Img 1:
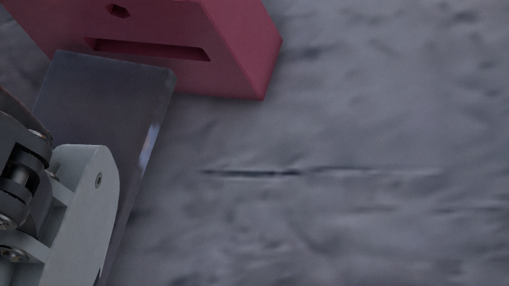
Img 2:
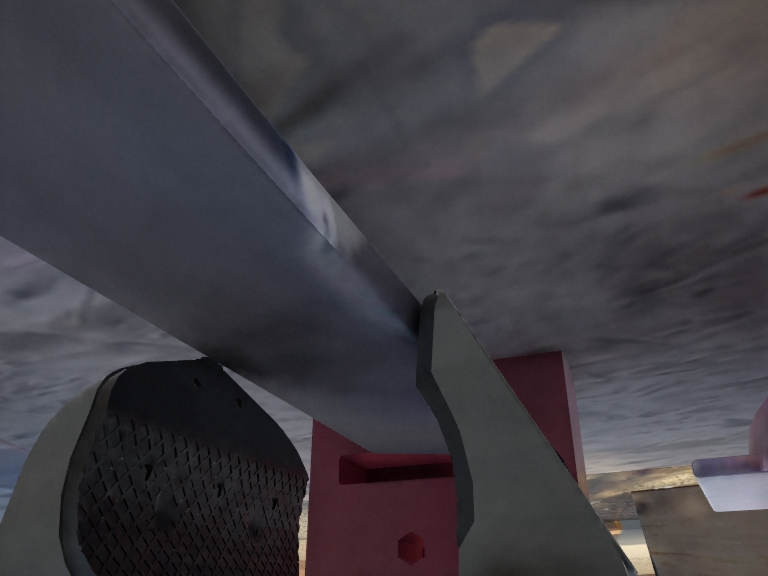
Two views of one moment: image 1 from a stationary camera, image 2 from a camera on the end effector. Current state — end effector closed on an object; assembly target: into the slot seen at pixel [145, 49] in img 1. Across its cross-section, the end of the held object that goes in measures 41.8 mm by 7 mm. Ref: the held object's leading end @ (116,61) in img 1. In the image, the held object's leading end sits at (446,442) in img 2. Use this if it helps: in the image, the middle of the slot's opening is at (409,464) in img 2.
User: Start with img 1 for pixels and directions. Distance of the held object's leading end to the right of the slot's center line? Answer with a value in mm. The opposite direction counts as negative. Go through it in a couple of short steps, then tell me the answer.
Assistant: Leading end at (116,61), slot at (145,49)
Gap along the axis ≈ 3.0 mm
Pushed straight in, it lands at (119,53)
Its miss has a component of 22.8 px left
Scale that way ≈ 3.18 px/mm
Offset = 22.8 / 3.18 = 7.2 mm
Answer: -7.2
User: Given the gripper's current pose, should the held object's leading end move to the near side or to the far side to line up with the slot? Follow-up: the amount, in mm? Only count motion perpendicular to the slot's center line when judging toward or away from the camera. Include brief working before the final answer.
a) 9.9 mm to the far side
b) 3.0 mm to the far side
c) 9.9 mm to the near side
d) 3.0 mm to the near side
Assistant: Img 1: leading end at (116,61), slot at (145,49)
Img 2: leading end at (446,442), slot at (409,464)
Let g be the gap along the axis, d the offset away from img 1's camera, and s the offset to the right in img 1
s ≈ -7.2 mm
In img 1 it looks 6.9 mm out along the axis: 0.91 g + 0.42 d = 6.9
In img 2 it looks -9.8 mm across the axis (down is positive): -1.0 d - 0.02 s = -9.8
Solving: g = 3.0 mm, d = 9.9 mm
Answer: c
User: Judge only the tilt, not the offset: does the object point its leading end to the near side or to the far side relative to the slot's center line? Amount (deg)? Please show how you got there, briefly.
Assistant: Leading end at (116,61)
20 mm back along its center line: (95,116)
If it were straight, that would be at (96,116)
The difference has a component of 0.3 px to the far side
At about 1.17 px/mm, that's 0.3 / 1.17 = 0.3 mm
Its back end leans asin(0.3 / 20) = 1° that way, so its leading end points to the near side
Answer: near side, 1 degree
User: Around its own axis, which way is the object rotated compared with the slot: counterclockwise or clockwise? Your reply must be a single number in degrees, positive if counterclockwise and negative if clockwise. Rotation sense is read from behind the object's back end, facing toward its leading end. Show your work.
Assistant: Across its leading end, its midline runs from (60,52) to (175,70)
Matched to the slot, that would run from (62,55) to (173,67)
So it's rolled about 5° clockwise
Answer: -5
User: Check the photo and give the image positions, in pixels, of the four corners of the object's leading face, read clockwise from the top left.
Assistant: (56,47), (172,64), (178,75), (64,58)
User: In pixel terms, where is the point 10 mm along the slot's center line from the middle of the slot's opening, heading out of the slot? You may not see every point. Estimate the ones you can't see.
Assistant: (135,76)
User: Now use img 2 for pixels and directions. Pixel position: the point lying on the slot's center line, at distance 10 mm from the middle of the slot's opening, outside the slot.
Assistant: (396,456)
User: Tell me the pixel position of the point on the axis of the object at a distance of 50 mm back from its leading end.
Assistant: (376,384)
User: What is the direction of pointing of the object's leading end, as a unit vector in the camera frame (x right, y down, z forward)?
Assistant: [0.37, 0.43, 0.83]
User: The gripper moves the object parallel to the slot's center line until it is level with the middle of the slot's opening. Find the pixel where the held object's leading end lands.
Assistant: (449,444)
